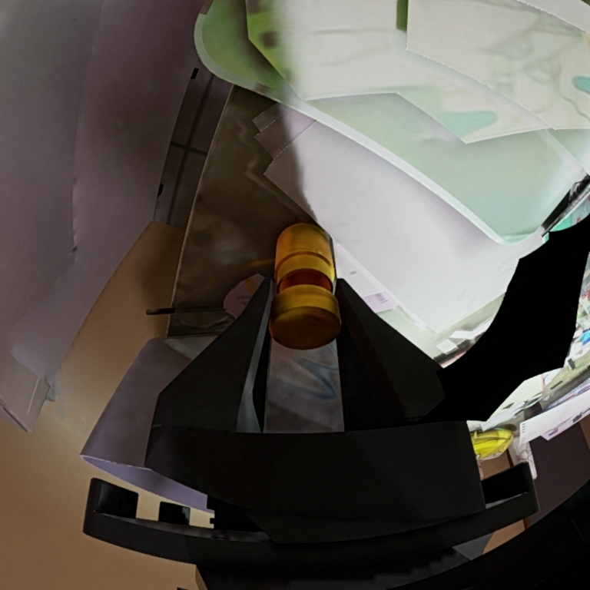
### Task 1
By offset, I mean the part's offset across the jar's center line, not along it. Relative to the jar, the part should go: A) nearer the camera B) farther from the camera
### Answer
A
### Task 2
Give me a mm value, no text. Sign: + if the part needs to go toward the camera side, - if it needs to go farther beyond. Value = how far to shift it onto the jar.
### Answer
2.6
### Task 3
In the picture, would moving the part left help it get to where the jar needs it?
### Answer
No
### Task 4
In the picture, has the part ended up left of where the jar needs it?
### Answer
Yes
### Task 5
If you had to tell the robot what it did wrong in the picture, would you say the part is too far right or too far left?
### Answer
I'd say it's too far left.
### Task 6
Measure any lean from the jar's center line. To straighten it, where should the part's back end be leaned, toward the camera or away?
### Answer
It should be leaned toward the camera.
